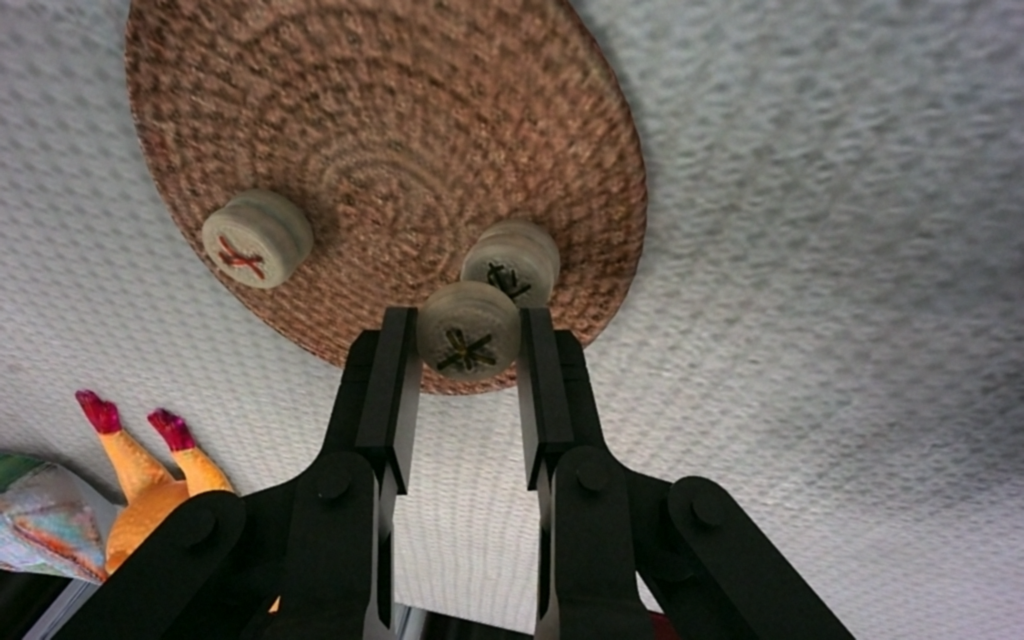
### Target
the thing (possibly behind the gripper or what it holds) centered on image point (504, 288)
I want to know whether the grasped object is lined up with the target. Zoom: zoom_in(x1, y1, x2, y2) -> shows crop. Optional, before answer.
zoom_in(370, 190, 610, 430)
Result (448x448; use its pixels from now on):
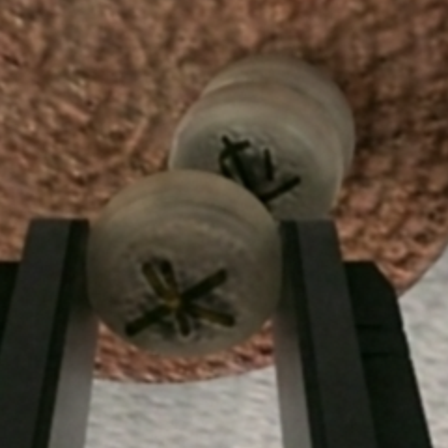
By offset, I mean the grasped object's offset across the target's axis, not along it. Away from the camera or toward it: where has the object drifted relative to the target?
Away from it
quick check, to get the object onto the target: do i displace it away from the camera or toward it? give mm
toward the camera, 3 mm
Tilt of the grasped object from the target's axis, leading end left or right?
left
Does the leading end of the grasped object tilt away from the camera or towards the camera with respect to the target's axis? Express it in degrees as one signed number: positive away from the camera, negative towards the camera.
13.2
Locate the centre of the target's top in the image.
[250, 183]
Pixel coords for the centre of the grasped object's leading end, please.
[186, 249]
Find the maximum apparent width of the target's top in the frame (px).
171 px
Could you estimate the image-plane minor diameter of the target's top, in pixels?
134 px
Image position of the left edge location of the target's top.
[168, 155]
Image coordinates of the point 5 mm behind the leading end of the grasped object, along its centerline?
[185, 269]
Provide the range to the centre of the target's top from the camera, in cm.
11.9 cm
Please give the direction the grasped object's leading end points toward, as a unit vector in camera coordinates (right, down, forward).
[-0.07, -0.52, 0.85]
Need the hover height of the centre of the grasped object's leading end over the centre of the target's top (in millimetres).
14 mm
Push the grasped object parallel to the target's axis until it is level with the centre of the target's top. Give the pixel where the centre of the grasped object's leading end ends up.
[209, 187]
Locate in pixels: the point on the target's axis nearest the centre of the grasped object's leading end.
[231, 245]
